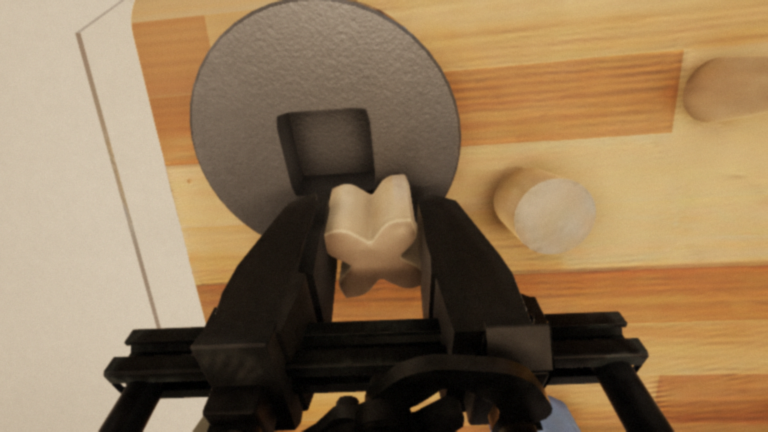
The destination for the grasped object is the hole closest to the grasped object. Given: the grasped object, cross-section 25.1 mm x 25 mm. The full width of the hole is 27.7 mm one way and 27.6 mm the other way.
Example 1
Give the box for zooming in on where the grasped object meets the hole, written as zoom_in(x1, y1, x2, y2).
zoom_in(220, 50, 510, 340)
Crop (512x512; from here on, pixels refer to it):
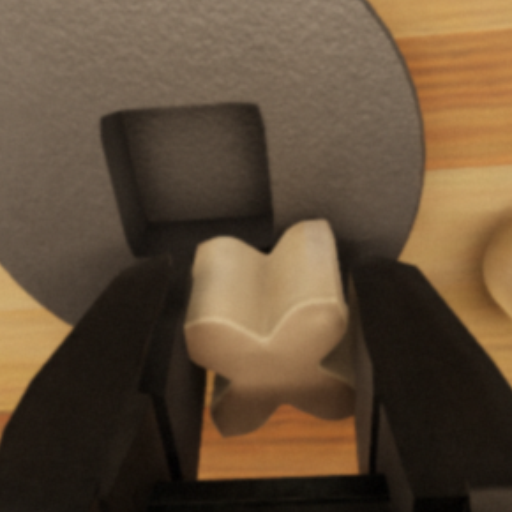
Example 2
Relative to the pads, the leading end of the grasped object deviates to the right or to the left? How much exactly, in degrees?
0 degrees
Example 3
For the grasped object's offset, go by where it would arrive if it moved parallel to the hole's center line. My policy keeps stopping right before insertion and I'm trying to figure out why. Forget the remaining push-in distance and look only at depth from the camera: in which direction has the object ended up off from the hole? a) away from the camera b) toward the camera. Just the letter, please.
a
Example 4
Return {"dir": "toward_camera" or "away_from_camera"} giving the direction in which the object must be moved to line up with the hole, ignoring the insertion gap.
{"dir": "toward_camera"}
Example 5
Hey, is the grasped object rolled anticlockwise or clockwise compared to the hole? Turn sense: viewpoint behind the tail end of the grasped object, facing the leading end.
Anticlockwise
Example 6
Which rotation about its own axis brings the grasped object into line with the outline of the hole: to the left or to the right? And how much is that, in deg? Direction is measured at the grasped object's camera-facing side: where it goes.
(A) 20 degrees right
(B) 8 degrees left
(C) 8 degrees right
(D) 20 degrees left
C
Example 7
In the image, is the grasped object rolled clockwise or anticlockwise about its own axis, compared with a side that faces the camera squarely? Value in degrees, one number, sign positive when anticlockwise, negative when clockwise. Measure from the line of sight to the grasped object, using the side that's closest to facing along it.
13
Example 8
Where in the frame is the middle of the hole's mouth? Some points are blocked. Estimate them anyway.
(191, 185)
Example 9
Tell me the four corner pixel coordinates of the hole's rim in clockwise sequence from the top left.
(93, 112), (263, 99), (276, 248), (130, 259)
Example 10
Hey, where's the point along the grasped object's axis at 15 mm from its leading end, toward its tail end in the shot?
(275, 332)
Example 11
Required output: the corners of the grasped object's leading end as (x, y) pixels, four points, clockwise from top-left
(193, 239), (330, 213), (350, 323), (228, 344)
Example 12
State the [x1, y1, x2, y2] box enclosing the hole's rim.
[93, 99, 276, 259]
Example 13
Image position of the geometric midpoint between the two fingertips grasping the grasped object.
(274, 312)
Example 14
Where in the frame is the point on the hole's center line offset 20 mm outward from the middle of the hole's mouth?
(175, 237)
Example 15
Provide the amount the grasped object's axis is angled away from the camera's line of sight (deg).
33 degrees
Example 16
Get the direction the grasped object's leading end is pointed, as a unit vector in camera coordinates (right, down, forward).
[-0.01, -0.56, 0.83]
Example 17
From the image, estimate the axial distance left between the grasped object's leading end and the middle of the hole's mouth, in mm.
2 mm
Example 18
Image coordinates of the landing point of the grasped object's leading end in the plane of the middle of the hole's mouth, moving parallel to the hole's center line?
(275, 277)
